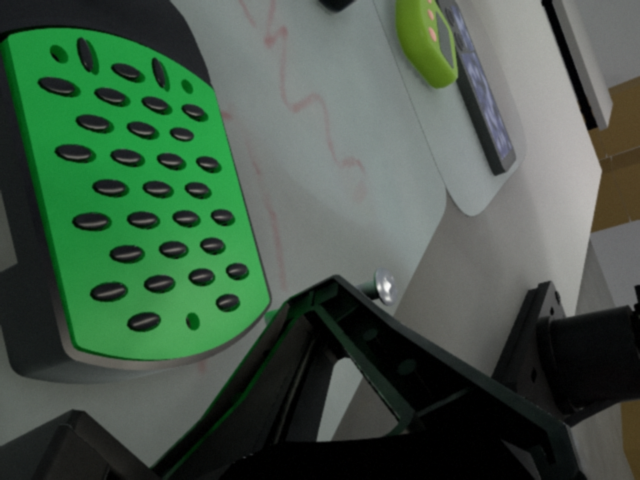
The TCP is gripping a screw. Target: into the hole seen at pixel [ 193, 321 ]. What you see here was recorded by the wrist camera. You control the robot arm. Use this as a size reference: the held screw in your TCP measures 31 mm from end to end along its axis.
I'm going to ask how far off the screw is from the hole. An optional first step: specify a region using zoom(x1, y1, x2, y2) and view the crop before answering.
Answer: zoom(140, 220, 390, 470)
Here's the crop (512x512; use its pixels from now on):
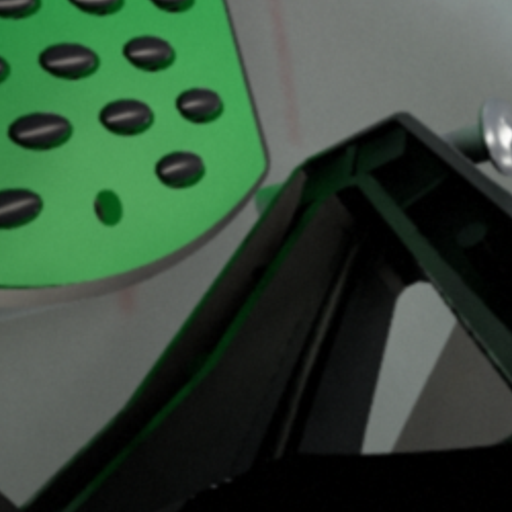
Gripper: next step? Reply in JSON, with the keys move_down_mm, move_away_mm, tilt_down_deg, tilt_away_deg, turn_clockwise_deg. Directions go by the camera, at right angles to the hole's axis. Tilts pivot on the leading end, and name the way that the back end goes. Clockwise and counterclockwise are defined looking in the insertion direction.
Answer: {"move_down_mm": -4.6, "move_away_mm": -4.4, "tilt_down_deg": 0, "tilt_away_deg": -2, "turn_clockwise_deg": 0}
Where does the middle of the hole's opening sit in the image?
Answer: x=108, y=207
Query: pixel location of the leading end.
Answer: x=265, y=205
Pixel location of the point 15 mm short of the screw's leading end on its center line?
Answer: x=379, y=172
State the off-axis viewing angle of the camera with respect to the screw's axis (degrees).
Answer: 54
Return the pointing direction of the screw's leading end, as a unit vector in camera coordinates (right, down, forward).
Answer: [-0.82, 0.29, 0.49]
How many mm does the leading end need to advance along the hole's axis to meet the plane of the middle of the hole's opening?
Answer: 18.5 mm
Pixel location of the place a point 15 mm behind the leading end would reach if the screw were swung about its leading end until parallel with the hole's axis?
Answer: x=377, y=173
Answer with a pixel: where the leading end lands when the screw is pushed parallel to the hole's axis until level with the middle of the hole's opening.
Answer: x=145, y=238
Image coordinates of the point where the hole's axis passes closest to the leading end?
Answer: x=229, y=170
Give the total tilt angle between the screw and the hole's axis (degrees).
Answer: 2
